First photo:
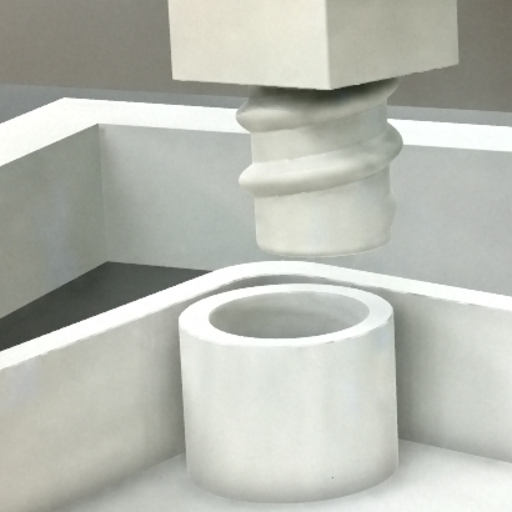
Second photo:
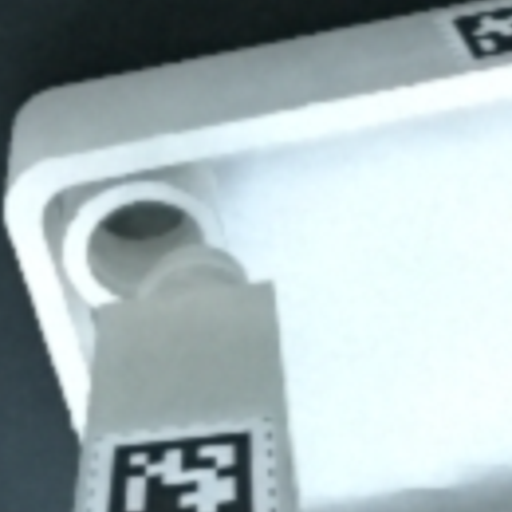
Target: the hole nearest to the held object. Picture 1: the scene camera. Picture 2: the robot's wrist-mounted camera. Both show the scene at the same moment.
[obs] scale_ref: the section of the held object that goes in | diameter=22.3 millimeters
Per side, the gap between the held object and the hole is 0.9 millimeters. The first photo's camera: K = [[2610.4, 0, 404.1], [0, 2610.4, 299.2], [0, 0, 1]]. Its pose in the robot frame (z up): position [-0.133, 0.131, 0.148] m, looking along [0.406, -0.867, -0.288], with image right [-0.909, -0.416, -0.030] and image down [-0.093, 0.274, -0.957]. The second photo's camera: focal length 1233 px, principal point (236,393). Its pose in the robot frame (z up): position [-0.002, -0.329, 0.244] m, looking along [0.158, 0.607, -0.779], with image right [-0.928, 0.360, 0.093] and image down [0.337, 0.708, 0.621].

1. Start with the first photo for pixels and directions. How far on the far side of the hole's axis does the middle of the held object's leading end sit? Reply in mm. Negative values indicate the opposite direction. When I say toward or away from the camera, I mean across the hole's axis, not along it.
-7.3
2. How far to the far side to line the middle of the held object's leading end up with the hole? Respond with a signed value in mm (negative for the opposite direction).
+7.3
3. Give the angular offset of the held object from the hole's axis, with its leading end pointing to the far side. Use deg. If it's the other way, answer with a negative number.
-5
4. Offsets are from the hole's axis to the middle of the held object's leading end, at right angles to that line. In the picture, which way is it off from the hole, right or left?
right
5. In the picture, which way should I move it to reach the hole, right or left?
left
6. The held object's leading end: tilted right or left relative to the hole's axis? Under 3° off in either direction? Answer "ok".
ok
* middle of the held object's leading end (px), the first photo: (324,245)
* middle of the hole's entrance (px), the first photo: (287,314)
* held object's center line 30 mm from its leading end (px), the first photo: (315,43)
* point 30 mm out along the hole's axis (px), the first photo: (279,121)
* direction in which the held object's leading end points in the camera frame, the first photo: [0.04, 0.98, 0.21]
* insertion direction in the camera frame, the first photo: [0.03, 0.96, 0.29]
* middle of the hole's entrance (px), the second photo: (147,254)
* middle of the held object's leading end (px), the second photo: (198,288)
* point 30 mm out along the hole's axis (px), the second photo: (153,342)
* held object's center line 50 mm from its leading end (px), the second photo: (199,447)
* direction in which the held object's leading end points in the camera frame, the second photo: [-0.03, -0.58, 0.81]
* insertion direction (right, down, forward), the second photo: [-0.09, -0.62, 0.78]
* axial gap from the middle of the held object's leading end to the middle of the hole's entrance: 12.6 mm
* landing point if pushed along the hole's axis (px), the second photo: (194,253)
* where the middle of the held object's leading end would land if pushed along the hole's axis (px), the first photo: (328,326)
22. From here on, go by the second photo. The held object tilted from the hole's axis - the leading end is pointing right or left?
right
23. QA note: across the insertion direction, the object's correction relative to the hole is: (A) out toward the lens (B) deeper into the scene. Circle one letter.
A
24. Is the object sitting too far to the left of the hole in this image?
No
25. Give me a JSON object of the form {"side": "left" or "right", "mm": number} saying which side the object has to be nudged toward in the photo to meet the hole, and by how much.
{"side": "left", "mm": 9.4}
